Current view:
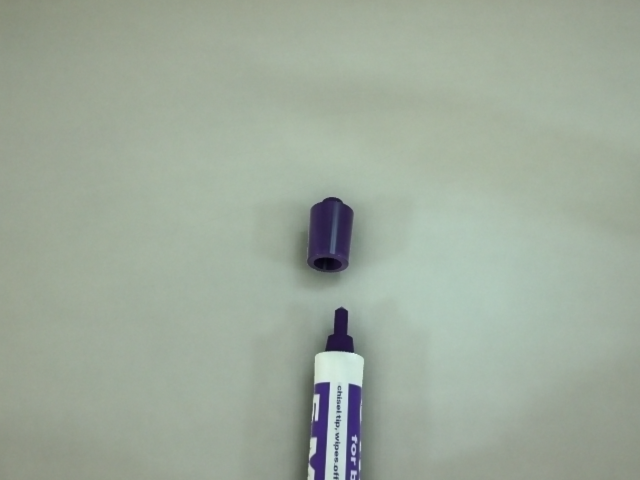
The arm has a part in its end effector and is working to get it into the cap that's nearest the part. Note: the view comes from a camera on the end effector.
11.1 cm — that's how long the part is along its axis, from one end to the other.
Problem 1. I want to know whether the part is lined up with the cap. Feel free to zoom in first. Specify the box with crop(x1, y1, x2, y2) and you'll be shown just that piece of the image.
crop(280, 240, 440, 400)
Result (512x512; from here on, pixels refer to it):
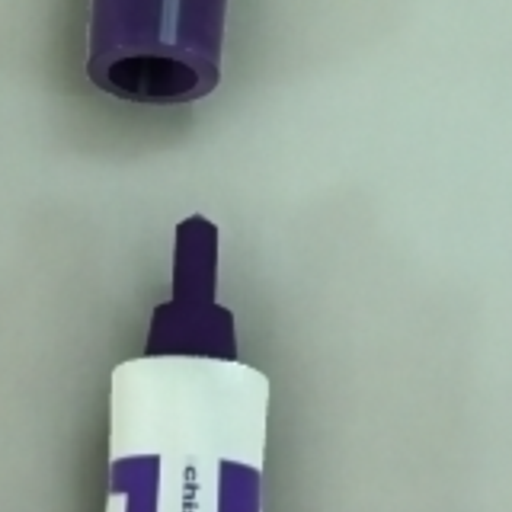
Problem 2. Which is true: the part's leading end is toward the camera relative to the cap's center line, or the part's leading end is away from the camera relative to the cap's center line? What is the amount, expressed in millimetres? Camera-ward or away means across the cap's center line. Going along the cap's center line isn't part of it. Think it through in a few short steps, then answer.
Leading end at (197, 211), cap at (152, 76)
Gap along the axis ≈ 17.3 mm
Pushed straight in, it lands at (205, 78)
Its miss has a component of 2.6 px toward the camera
Scale that way ≈ 3.61 px/mm
Offset = 2.6 / 3.61 = 0.7 mm
So: Toward, 0.7 mm
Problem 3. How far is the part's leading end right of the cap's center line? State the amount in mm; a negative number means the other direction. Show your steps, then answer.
Leading end at (197, 211), cap at (152, 76)
Gap along the axis ≈ 17.3 mm
Pushed straight in, it lands at (205, 78)
Its miss has a component of 53.4 px right
Scale that way ≈ 8.16 px/mm
Offset = 53.4 / 8.16 = 6.5 mm
So: 6.5
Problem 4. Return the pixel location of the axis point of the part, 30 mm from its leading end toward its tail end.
(185, 479)
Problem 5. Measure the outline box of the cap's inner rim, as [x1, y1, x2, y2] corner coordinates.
[107, 55, 198, 96]
